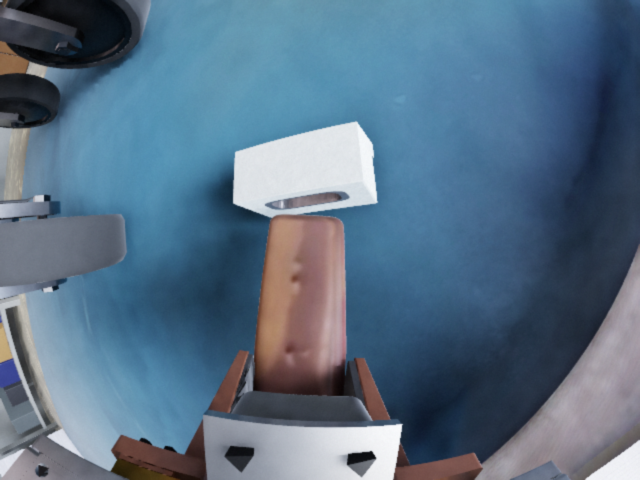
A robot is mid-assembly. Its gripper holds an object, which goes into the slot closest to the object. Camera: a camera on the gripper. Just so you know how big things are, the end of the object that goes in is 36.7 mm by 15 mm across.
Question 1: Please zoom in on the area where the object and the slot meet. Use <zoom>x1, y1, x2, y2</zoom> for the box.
<zoom>190, 150, 490, 450</zoom>
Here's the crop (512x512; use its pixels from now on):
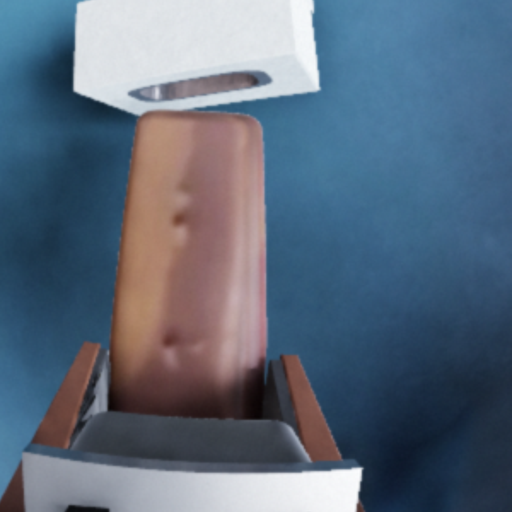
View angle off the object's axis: 70°
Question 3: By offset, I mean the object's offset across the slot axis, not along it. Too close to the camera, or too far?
Too close.
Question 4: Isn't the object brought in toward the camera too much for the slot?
Yes
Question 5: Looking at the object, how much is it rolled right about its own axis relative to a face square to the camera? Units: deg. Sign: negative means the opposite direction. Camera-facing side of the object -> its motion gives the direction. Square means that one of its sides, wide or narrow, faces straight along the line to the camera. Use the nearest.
-1
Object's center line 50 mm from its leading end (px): (189, 294)
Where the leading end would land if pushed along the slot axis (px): (198, 76)
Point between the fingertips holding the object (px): (188, 392)
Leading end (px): (200, 115)
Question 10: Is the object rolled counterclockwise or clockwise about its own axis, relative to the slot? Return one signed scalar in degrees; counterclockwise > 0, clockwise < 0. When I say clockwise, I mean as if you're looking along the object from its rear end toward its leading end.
-23
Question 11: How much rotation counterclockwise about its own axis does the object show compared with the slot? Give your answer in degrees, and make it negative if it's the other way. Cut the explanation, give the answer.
-23
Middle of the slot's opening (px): (198, 87)
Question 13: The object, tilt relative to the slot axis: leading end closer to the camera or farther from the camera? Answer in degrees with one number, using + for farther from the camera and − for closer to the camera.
+7
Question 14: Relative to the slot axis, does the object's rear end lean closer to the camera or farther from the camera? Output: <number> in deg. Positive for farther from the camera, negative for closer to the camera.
-7
